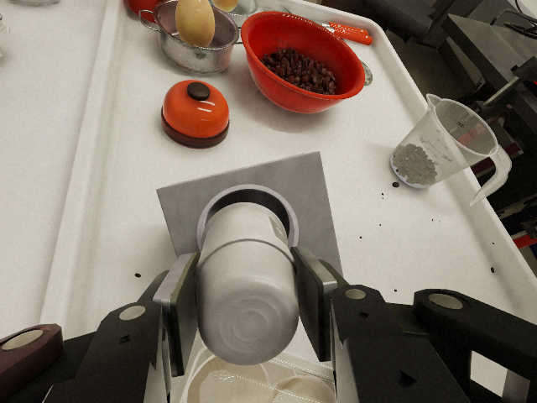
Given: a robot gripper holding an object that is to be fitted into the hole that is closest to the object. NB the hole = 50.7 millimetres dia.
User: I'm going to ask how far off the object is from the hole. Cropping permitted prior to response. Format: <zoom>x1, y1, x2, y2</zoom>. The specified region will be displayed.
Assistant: <zoom>130, 153, 380, 403</zoom>
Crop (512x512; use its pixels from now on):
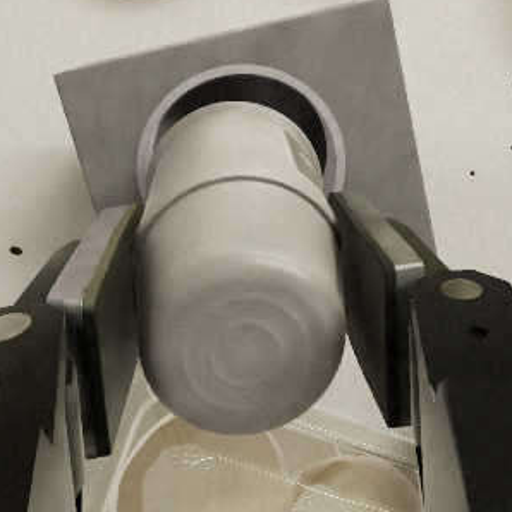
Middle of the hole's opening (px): (243, 168)
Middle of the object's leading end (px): (235, 185)
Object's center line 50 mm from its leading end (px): (240, 277)
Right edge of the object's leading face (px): (320, 175)
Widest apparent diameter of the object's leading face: 174 px
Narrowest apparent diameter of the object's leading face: 165 px
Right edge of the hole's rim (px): (336, 157)
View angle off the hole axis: 16°
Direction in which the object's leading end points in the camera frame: [-0.11, -0.16, 0.98]
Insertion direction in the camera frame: [-0.11, -0.15, 0.98]
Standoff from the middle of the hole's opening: 0.9 mm

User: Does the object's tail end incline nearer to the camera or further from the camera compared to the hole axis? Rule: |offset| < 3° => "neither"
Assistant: neither

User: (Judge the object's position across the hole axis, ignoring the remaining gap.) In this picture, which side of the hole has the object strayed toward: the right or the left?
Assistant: It has strayed toward the left.

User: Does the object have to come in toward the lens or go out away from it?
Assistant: in

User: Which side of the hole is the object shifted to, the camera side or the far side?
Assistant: The far side, 4.3 mm.

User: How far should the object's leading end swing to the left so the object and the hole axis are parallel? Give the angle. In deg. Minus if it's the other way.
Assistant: 0

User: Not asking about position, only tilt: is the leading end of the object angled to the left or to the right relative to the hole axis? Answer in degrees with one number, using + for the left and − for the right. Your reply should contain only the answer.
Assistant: 0
